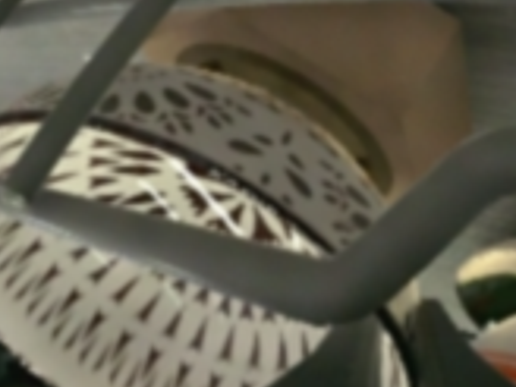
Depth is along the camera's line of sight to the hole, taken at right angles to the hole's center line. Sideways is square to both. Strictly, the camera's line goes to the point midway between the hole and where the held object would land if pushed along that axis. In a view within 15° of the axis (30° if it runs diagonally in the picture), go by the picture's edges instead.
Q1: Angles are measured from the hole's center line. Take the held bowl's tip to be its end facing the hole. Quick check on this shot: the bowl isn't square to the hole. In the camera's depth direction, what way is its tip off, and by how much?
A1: Away from the camera, 23°
